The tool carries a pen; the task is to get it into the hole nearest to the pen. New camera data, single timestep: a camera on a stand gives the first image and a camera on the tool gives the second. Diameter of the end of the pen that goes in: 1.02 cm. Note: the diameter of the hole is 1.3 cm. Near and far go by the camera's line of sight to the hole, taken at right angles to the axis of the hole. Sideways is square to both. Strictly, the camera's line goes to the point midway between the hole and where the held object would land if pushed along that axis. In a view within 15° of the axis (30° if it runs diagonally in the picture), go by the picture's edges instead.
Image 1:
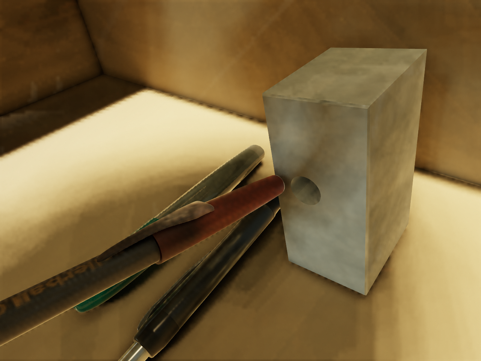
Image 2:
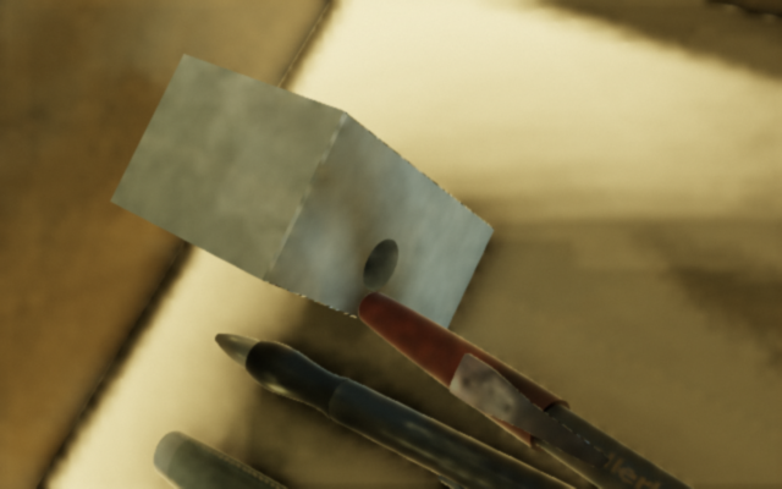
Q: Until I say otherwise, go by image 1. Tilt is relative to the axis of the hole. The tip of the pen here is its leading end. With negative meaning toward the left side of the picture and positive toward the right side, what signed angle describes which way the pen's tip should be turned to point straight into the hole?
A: -12°
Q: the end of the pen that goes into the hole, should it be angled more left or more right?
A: left
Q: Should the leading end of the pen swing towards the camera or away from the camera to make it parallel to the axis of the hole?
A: towards
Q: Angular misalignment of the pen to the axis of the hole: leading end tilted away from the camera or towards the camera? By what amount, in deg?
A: away, 7°
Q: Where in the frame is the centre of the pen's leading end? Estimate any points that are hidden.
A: (277, 184)
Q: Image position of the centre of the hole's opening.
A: (305, 190)
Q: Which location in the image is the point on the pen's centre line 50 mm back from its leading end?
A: (167, 239)
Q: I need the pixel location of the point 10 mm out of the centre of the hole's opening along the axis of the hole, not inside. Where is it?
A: (290, 206)
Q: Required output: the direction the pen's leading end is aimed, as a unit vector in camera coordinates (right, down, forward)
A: [0.71, -0.32, 0.63]
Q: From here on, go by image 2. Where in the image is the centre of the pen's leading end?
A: (370, 306)
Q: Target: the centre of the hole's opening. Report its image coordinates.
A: (381, 265)
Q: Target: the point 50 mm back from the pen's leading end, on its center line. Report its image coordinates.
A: (529, 411)
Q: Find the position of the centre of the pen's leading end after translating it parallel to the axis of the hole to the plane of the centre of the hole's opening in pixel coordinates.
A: (357, 299)
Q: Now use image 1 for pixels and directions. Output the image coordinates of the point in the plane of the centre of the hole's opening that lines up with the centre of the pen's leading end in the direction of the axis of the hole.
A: (283, 178)
